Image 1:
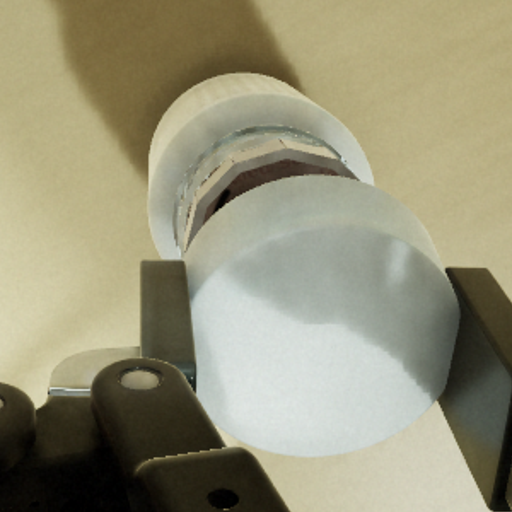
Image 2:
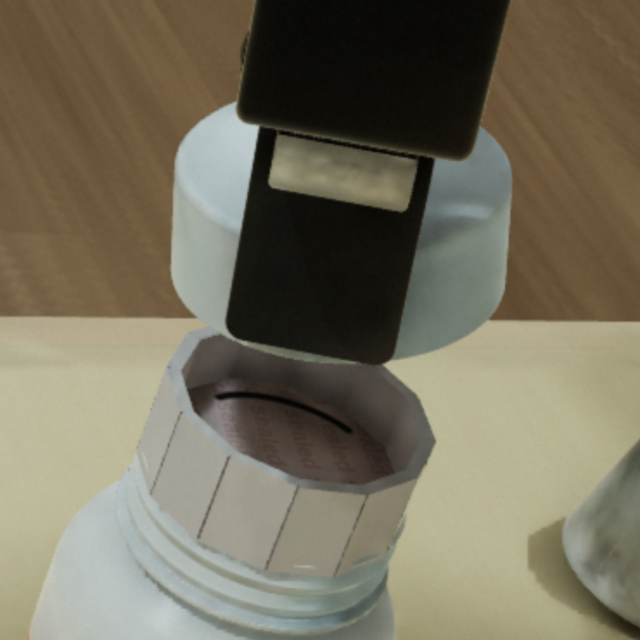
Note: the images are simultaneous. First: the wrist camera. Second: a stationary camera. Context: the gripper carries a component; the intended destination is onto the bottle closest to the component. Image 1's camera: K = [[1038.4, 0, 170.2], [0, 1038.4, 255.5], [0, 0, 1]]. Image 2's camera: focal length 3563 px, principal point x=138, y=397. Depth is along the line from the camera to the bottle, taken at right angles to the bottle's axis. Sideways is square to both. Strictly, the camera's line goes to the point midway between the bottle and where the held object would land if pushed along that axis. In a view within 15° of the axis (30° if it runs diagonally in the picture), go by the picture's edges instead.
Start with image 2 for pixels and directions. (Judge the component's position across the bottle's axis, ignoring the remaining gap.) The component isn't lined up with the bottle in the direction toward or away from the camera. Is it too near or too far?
Too near
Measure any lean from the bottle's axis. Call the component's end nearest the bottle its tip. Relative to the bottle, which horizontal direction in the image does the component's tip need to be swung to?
Left
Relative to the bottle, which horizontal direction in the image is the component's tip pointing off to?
Right
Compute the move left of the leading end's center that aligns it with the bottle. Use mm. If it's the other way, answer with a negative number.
-2
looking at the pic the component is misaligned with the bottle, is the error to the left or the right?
to the left
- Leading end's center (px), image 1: x=307, y=292
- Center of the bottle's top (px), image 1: x=287, y=249
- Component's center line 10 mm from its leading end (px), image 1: x=315, y=325
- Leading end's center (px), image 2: x=337, y=274
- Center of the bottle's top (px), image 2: x=302, y=403
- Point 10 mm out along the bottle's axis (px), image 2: x=324, y=346
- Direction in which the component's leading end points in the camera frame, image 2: [-0.01, 0.83, 0.55]
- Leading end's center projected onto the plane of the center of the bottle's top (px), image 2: x=288, y=402
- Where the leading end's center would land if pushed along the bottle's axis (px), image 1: x=290, y=259
